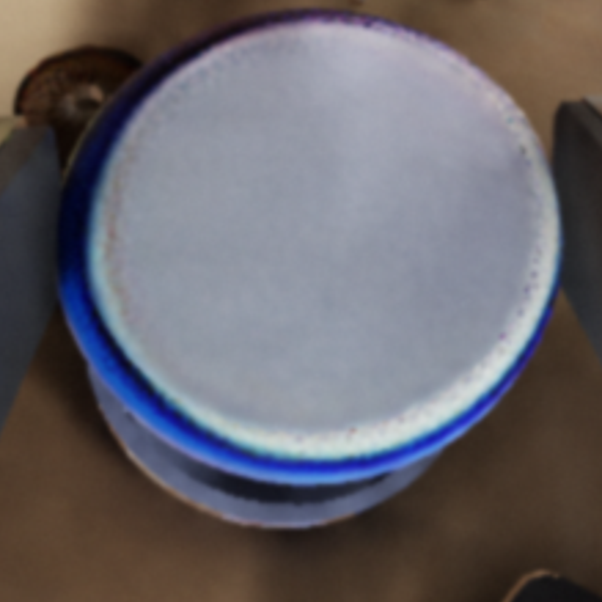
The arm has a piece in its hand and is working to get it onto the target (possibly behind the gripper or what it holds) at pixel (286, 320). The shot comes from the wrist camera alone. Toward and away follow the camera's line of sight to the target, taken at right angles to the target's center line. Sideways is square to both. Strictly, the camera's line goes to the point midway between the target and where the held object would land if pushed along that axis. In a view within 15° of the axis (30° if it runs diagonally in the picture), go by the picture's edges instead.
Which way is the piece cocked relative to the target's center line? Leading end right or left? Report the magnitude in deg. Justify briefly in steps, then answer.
Leading end at (308, 237)
10 mm back along its center line: (306, 187)
If it were straight, that would be at (328, 187)
The difference has a component of 20.3 px left
At about 12.03 px/mm, that's 20.3 / 12.03 = 1.7 mm
Its top leans asin(1.7 / 10) = 10° that way, so its leading end points right
Answer: 10 degrees right
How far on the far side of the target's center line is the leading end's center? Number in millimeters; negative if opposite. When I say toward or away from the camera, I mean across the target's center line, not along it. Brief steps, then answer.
Leading end at (308, 237), target at (286, 320)
Gap along the axis ≈ 16.3 mm
Pushed straight on, it lands at (284, 297)
Its miss has a component of 20.1 px away from the camera
Scale that way ≈ 8.45 px/mm
Offset = 20.1 / 8.45 = 2.4 mm
Answer: +2.4
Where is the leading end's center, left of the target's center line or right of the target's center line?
Left
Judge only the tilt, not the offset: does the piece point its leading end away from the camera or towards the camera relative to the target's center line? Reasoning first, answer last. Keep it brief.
Leading end at (308, 237)
10 mm back along its center line: (306, 187)
If it were straight, that would be at (328, 187)
The difference has a component of 6.7 px towards the camera
At about 10.48 px/mm, that's 6.7 / 10.48 = 0.6 mm
Its top leans asin(0.6 / 10) = 3° that way, so its leading end points away from the camera
Answer: Away
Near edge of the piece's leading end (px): (214, 467)
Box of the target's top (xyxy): [81, 143, 480, 524]
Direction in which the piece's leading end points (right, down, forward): [-0.01, 0.47, 0.88]
